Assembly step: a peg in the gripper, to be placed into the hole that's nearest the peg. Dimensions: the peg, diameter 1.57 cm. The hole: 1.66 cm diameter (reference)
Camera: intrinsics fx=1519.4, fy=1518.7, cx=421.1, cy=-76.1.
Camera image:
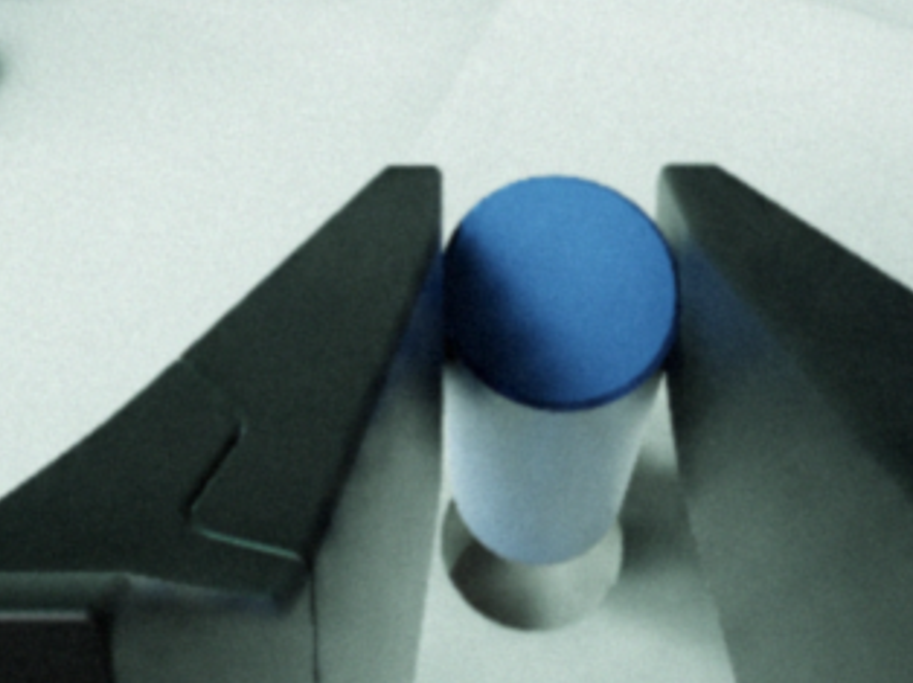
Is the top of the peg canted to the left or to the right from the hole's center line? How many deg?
Right, 1°
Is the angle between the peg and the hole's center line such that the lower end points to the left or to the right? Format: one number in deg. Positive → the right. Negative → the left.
-1
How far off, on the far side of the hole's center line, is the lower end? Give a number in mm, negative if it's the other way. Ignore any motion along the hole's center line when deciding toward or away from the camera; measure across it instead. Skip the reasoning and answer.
+2
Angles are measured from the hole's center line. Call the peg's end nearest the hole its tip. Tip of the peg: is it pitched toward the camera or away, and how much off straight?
Away, 14°
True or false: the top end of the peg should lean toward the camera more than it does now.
False
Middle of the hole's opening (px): (531, 539)
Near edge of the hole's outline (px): (527, 630)
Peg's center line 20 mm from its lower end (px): (544, 413)
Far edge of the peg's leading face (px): (541, 388)
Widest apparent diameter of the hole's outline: 181 px
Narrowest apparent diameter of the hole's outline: 170 px
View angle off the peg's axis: 14°
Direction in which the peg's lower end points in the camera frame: [0.03, 0.55, 0.83]
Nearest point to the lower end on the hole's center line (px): (533, 491)
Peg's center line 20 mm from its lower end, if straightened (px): (542, 354)
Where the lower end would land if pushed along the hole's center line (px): (535, 522)
